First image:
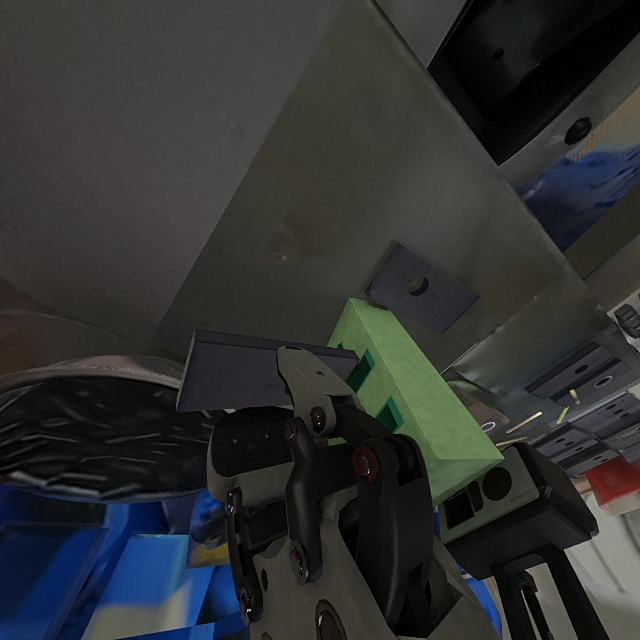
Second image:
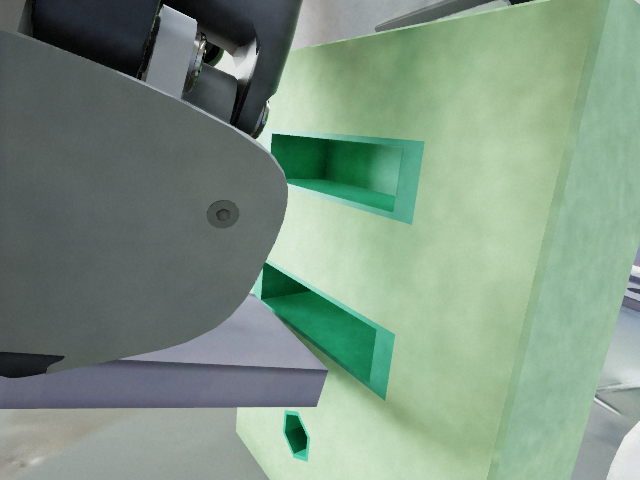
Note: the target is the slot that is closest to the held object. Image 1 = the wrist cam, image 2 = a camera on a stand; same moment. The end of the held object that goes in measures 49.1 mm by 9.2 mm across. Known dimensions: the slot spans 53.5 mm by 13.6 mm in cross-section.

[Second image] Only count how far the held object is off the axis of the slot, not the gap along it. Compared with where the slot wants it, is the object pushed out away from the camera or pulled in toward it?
Pushed out
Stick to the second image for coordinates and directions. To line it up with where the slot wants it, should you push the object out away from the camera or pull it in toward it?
Pull in
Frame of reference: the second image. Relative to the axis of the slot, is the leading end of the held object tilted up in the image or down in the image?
down
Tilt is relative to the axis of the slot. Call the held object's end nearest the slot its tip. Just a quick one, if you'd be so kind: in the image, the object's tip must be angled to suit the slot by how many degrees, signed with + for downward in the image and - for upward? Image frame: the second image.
-16°
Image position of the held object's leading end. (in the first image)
[340, 377]
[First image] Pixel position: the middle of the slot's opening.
[352, 387]
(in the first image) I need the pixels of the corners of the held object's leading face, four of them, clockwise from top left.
[353, 350], [360, 359], [328, 402], [324, 393]
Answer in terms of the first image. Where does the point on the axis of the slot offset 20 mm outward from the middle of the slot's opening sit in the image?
[327, 384]
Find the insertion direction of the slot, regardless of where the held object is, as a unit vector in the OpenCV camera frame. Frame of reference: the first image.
[0.93, 0.18, 0.32]
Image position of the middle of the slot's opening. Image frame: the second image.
[307, 311]
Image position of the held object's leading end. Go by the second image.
[279, 340]
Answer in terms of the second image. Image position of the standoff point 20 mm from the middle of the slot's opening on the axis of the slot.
[241, 325]
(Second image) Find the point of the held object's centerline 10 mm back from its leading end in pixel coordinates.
[246, 337]
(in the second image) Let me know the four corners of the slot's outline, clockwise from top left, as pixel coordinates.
[263, 260], [376, 329], [369, 382], [260, 299]
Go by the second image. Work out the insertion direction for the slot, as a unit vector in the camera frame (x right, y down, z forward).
[0.81, -0.07, 0.59]
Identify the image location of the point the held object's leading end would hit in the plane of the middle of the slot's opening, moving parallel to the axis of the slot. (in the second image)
[303, 334]
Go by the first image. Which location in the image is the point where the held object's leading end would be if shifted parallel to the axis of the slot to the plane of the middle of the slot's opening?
[349, 378]
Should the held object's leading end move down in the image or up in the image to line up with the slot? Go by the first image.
down
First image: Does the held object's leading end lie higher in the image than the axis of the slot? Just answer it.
yes
